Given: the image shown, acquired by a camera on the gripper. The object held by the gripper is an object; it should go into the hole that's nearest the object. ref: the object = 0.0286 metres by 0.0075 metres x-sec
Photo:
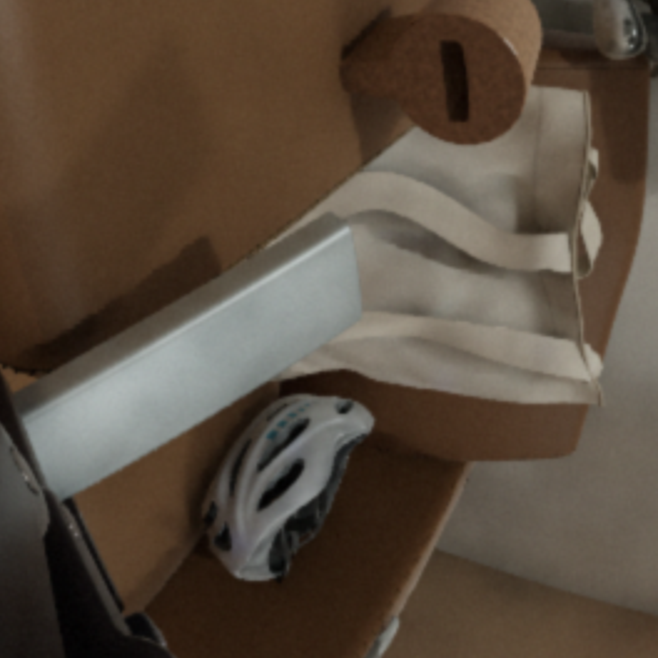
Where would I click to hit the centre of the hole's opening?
(455, 82)
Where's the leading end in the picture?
(349, 269)
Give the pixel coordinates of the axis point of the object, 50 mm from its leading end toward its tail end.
(146, 394)
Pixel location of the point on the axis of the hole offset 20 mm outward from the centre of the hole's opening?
(440, 109)
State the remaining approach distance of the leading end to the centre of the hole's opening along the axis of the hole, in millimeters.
94.6 mm
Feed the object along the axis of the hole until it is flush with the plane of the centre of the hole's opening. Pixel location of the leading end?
(457, 82)
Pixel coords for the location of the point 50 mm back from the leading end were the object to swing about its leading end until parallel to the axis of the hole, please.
(224, 456)
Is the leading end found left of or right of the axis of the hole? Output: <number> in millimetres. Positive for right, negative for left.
0.7
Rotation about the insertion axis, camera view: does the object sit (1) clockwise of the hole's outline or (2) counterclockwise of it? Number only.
1
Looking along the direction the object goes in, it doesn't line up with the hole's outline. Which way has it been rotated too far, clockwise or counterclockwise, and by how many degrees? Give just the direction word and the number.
clockwise 4
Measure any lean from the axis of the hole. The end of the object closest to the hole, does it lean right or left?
It leans right.
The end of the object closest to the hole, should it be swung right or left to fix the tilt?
It should be swung left.
